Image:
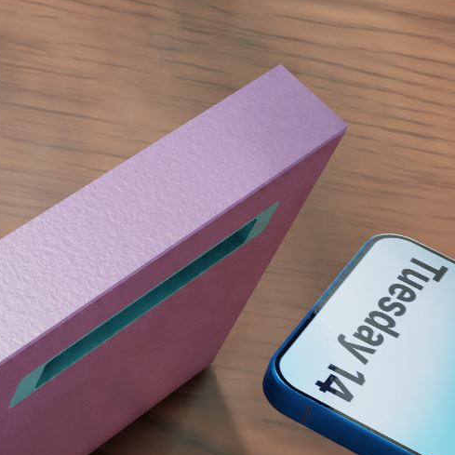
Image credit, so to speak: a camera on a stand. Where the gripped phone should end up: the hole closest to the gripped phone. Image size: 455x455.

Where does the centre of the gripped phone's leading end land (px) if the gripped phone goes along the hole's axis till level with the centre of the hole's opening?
(216, 208)

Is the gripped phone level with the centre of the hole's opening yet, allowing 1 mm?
No

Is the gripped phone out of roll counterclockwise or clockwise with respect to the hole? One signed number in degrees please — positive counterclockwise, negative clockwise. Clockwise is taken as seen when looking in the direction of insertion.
-9

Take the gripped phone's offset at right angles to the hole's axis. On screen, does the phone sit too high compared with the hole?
Yes

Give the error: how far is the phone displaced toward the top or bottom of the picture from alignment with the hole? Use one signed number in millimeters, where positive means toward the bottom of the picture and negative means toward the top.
-27 mm

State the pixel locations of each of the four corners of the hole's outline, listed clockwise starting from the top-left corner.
(46, 363), (258, 216), (244, 242), (33, 390)

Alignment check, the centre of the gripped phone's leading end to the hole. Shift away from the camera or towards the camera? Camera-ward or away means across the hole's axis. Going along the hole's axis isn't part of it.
Away

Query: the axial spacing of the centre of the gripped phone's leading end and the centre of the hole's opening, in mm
34 mm

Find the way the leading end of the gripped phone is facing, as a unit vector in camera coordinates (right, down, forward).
[-0.85, -0.44, 0.27]

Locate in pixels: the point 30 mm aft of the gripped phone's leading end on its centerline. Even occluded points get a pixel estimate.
(431, 363)

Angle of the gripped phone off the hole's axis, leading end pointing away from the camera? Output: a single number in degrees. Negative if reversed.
0

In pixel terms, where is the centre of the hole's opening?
(150, 299)

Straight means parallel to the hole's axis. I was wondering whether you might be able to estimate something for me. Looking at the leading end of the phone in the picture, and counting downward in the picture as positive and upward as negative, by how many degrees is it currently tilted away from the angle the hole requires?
+16°

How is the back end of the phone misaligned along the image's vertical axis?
Tilted up

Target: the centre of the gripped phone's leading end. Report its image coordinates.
(317, 304)
